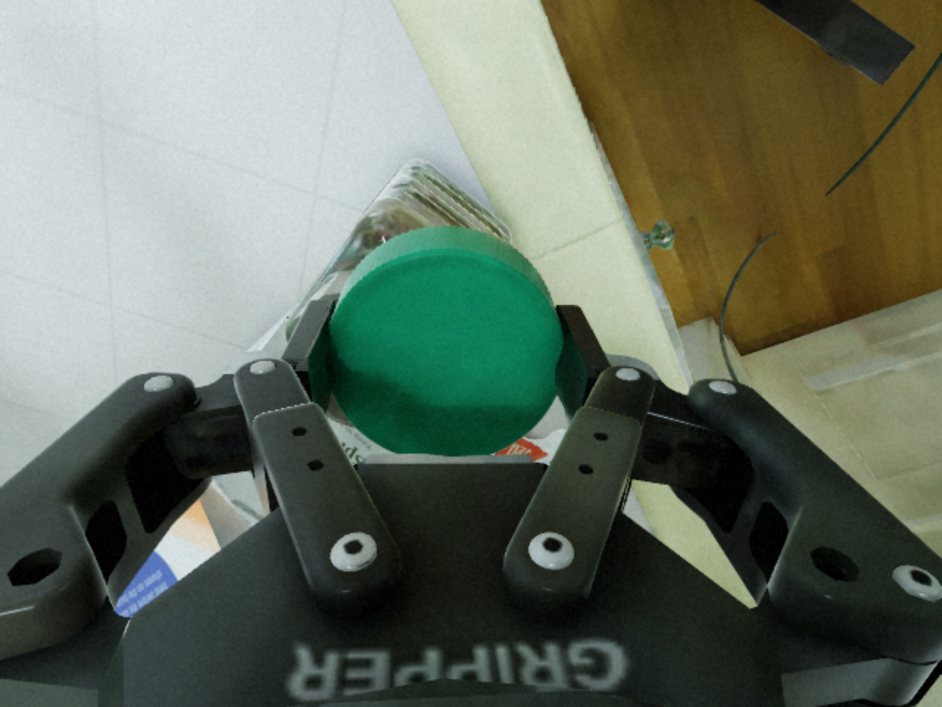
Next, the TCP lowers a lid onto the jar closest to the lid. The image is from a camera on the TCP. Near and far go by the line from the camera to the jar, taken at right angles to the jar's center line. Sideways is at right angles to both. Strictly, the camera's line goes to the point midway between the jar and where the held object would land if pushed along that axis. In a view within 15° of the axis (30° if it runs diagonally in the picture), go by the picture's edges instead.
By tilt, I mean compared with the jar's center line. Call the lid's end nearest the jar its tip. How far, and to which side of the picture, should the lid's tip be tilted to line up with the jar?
6° to the right
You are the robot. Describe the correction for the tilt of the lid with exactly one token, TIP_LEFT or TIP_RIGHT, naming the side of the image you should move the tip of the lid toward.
TIP_RIGHT
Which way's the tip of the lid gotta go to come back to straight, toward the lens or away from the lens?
Toward
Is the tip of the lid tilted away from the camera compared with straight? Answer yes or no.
yes
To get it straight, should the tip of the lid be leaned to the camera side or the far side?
Lean it 8° to the camera side.
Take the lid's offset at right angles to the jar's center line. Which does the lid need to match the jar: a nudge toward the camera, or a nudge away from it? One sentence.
It needs a nudge away from the camera.
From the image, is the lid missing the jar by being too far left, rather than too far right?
No
